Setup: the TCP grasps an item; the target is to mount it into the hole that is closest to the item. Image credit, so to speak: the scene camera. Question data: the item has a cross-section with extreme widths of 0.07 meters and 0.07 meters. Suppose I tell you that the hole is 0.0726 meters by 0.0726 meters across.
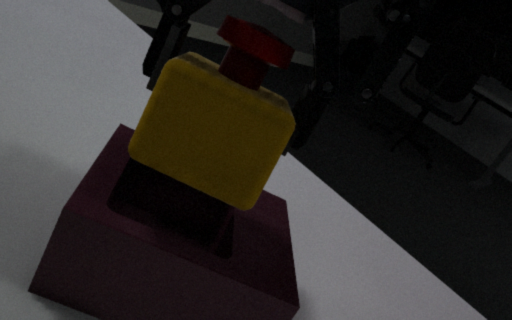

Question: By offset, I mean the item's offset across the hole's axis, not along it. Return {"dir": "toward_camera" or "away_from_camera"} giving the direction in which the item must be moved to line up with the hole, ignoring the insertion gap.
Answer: {"dir": "away_from_camera"}

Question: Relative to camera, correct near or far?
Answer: Far

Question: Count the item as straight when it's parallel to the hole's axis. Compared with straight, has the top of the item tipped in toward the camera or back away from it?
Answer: It has tipped 8 degrees back away from the camera.

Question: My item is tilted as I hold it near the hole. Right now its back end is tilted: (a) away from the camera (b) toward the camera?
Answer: a
